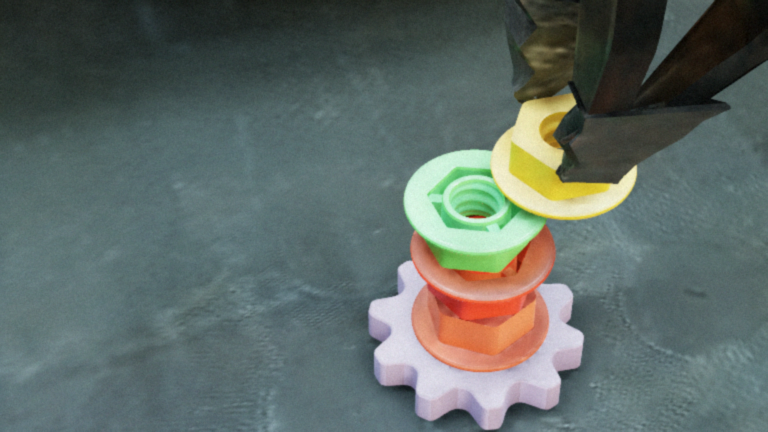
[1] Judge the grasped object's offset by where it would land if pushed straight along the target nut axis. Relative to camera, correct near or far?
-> Near
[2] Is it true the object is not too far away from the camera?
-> No
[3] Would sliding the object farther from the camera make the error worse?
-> Yes
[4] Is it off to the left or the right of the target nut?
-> right
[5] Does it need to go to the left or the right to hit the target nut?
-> left
